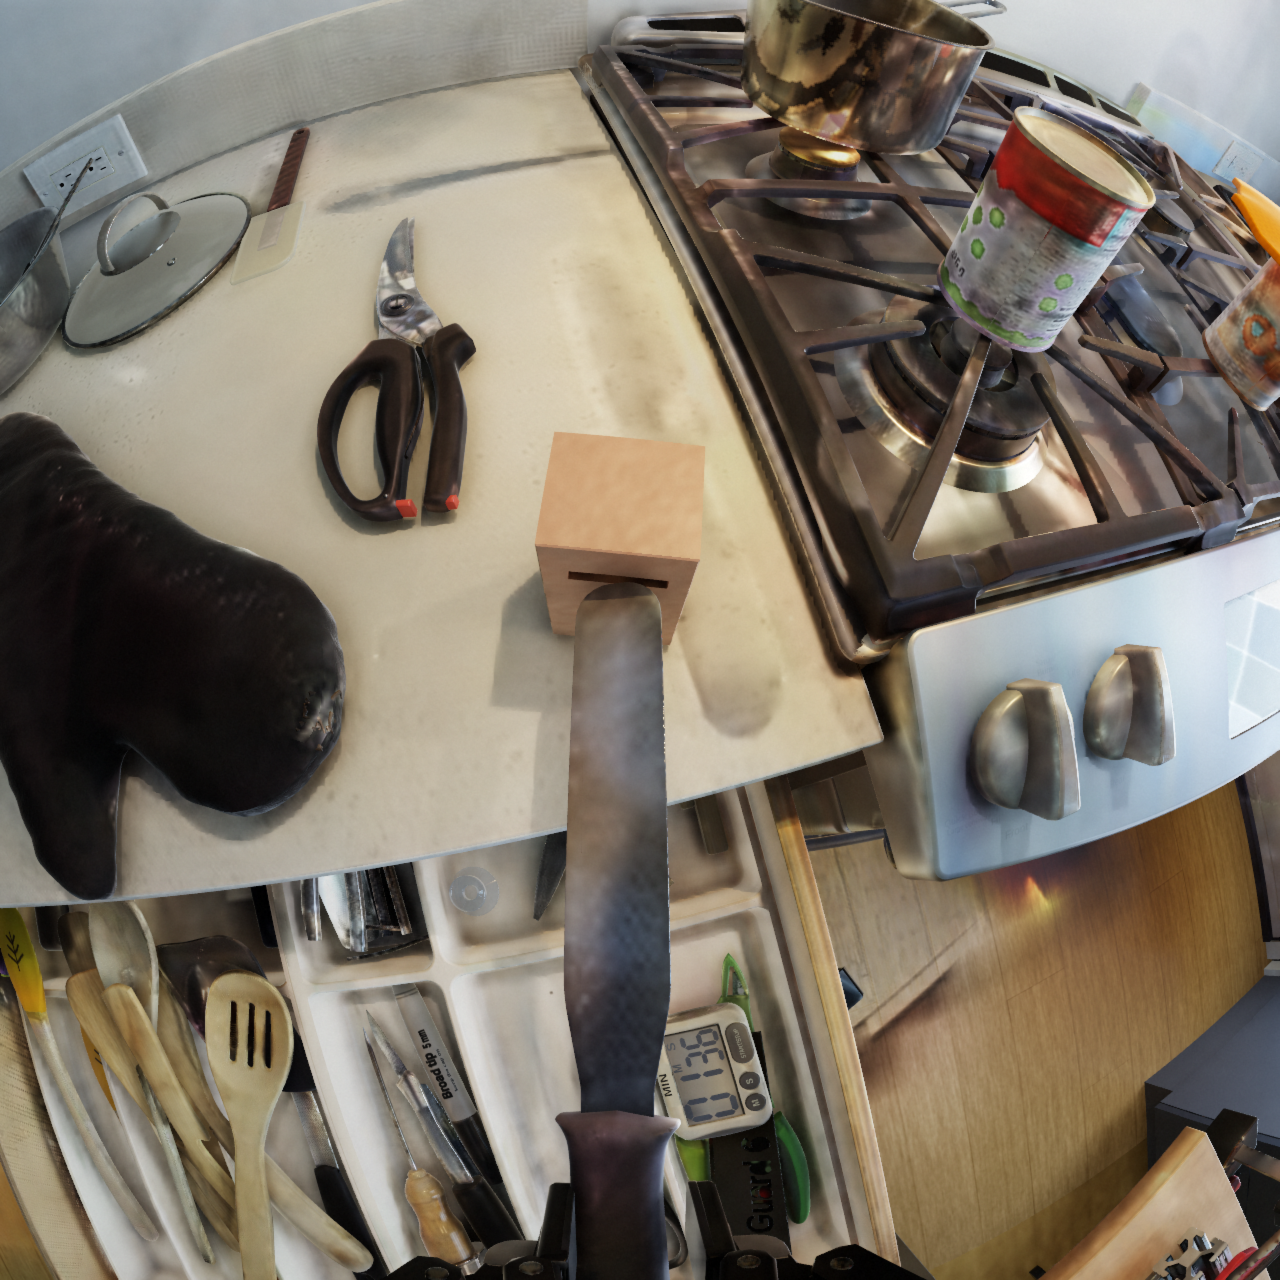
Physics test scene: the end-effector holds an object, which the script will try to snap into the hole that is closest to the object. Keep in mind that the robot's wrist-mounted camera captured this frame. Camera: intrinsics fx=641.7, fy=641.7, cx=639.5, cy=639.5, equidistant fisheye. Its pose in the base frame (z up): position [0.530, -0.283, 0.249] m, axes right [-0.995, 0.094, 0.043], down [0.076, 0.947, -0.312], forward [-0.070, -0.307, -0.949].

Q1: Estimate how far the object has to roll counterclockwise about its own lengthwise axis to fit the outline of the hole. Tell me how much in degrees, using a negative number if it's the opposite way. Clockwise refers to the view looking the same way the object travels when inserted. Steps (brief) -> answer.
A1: Across its leading end, its midline runs from (594, 586) to (641, 580)
Matched to the hole, that would run from (593, 583) to (641, 583)
So it's rolled about 15° counterclockwise
Answer: -15
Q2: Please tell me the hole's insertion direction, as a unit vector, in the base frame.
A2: [-0.18, -0.98, 0.00]
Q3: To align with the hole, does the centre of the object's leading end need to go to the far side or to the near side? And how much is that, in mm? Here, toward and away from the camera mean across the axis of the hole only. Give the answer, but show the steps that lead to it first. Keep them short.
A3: Leading end at (617, 583), hole at (617, 579)
Gap along the axis ≈ 1.5 mm
Pushed straight in, it lands at (617, 579)
Its miss has a component of 0.6 px to the near side
Scale that way ≈ 1.28 px/mm
Offset = 0.6 / 1.28 = 0.5 mm
Answer: Far side, 0.5 mm
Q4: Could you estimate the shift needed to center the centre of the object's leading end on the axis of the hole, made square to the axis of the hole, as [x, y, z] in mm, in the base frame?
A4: [0.1, 0.0, -0.5]
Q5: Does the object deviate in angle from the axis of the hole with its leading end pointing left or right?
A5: Left
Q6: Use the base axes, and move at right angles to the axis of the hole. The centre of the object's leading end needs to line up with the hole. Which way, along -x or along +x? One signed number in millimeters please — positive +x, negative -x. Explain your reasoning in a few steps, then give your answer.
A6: Move right ≈ -0.1 mm, along [-0.98, 0.18, -0.03]
Move to the far side ≈ 0.5 mm, along [0.03, -0.01, -1.00]
x: -0.1 × -0.98 + 0.5 × 0.03 = 0.1 mm
Answer: 0.1
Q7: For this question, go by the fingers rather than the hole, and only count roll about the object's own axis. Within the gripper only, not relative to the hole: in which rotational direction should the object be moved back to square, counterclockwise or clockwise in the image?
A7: Clockwise
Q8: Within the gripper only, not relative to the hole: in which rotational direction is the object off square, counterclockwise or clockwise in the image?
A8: Counterclockwise
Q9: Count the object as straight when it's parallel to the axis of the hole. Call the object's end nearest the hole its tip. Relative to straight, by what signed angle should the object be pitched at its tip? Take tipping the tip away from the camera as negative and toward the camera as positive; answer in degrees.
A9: +8°
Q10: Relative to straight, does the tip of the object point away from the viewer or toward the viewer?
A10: away
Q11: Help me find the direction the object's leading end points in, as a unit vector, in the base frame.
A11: [-0.08, -0.99, -0.13]
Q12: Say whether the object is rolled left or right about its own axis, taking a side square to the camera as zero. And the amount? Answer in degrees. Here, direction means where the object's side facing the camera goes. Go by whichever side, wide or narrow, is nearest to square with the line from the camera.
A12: Left, 13 deg
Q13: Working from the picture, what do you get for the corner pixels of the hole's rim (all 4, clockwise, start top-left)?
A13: (566, 570), (669, 580), (667, 588), (567, 579)
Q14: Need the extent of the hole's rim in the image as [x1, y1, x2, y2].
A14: [566, 570, 669, 588]
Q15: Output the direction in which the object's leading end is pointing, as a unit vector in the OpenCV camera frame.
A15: [-0.02, -0.90, 0.43]
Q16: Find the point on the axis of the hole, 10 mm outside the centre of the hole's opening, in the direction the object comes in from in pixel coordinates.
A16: (614, 609)
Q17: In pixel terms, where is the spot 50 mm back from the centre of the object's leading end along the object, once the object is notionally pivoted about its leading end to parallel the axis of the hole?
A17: (601, 743)
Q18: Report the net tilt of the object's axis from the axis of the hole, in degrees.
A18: 9 deg
